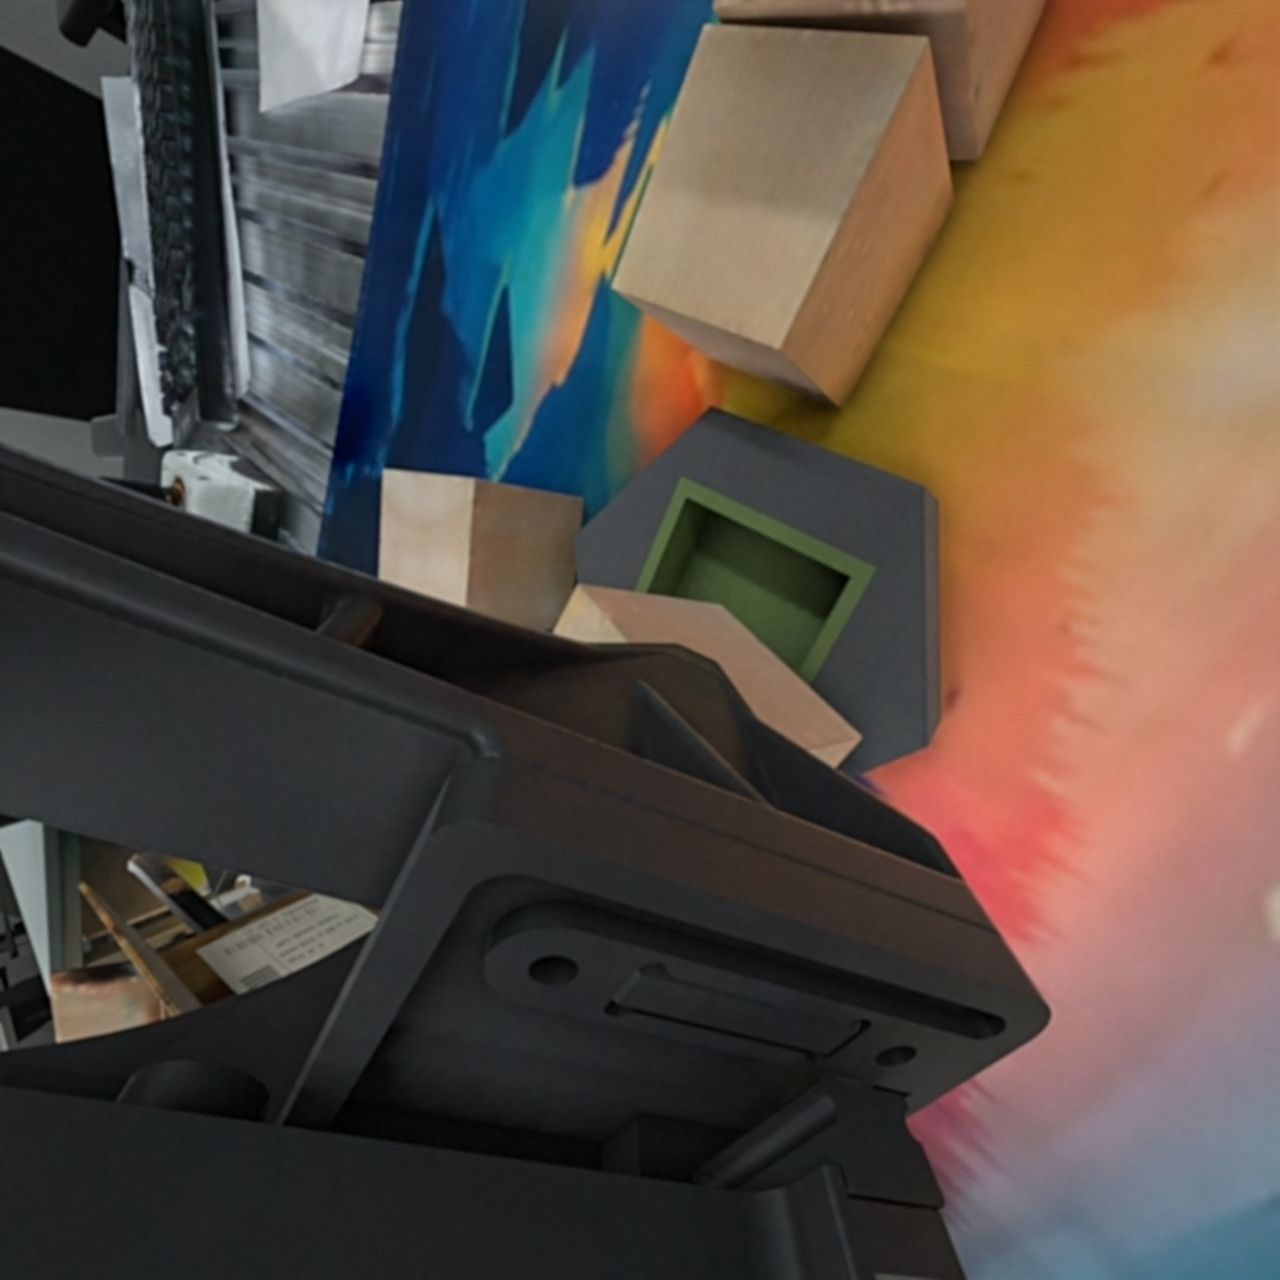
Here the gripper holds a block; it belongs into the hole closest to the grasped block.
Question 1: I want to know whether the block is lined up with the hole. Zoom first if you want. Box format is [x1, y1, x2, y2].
[280, 320, 1050, 1090]
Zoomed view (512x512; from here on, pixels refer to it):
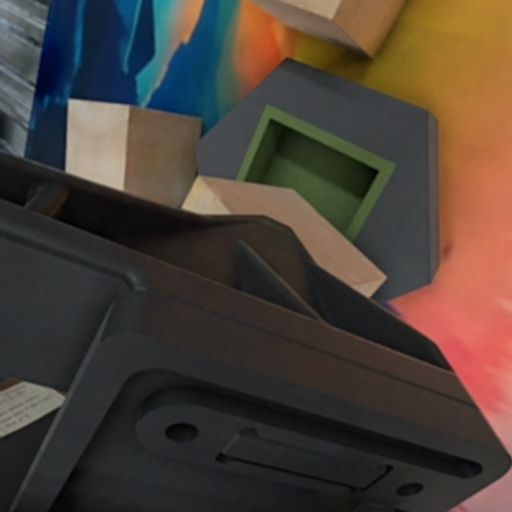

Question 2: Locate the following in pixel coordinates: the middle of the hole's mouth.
[292, 201]

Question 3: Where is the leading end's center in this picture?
[297, 278]

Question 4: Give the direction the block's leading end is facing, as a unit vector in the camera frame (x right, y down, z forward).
[0.69, 0.04, 0.72]

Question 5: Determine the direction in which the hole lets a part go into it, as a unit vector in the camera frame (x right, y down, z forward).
[0.56, -0.09, 0.82]

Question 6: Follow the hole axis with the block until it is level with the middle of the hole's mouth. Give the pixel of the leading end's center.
[304, 274]

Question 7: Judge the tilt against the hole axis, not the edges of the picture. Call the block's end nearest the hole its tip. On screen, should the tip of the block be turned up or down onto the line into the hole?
up

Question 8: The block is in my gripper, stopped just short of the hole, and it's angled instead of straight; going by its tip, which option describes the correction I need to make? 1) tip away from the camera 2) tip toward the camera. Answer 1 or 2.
1

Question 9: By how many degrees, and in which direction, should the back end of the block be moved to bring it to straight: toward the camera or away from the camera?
6.4°, toward the camera

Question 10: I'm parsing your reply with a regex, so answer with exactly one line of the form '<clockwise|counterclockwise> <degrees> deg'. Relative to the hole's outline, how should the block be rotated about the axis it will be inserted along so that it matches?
counterclockwise 8.5 deg

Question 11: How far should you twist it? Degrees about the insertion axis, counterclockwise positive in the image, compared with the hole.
+8.5

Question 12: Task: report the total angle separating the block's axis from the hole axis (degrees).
12.2°
